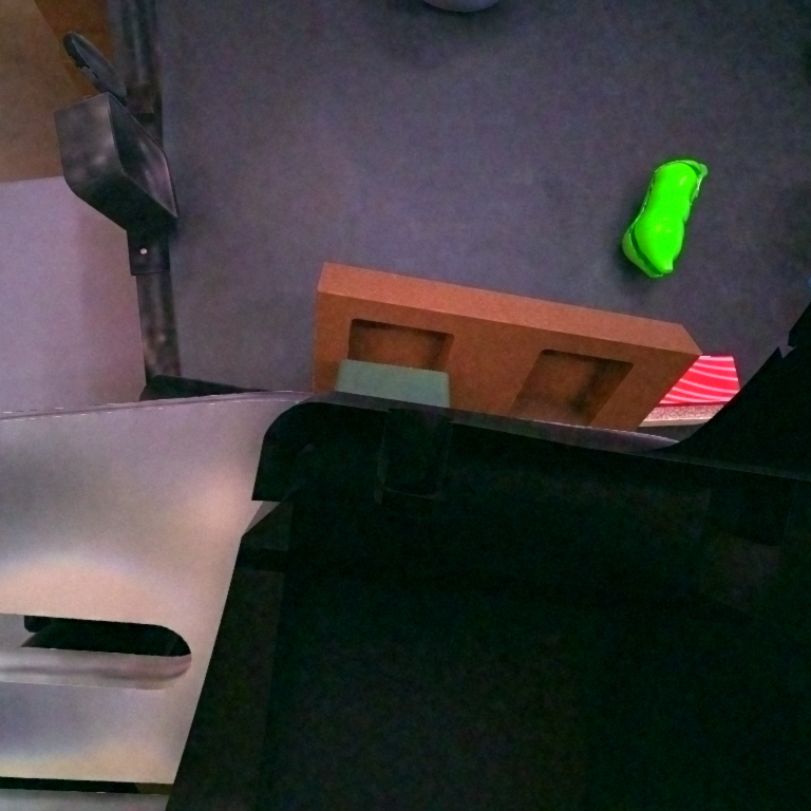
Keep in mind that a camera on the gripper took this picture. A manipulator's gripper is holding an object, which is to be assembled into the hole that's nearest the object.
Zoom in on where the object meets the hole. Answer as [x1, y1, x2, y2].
[320, 240, 550, 470]
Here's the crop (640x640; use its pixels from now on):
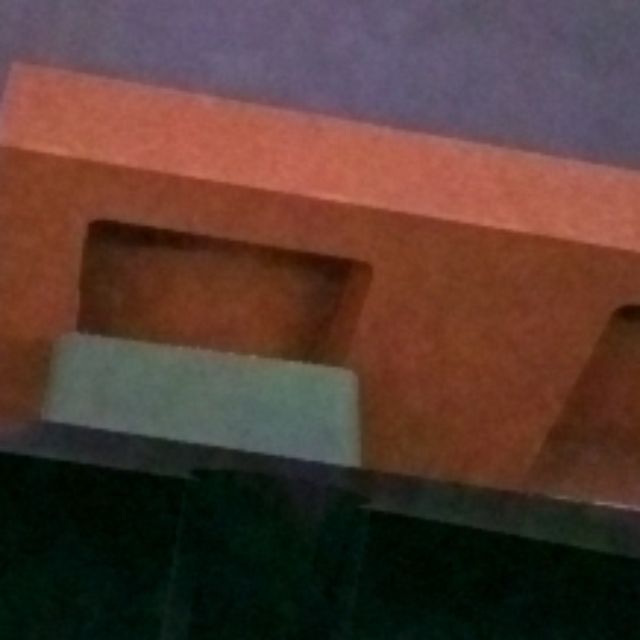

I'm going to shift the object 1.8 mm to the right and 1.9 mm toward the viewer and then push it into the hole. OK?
Not yet. Swing the object's rear end 6° toward the viewer, pivoting on its leading end. Then make that move, and push it straight in.

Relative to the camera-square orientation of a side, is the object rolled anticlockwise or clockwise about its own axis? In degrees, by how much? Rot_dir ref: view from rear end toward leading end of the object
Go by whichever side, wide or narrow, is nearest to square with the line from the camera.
4° clockwise
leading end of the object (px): (191, 443)
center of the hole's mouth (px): (209, 350)
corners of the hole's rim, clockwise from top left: (86, 216), (378, 263), (311, 461), (61, 427)
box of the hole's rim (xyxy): [61, 216, 378, 461]
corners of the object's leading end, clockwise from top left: (55, 327), (361, 368), (302, 538), (47, 508)
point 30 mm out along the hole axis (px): (203, 511)
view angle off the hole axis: 41°
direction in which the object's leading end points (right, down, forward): [0.04, -0.79, 0.62]
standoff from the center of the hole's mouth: 16.6 mm
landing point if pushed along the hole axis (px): (195, 360)
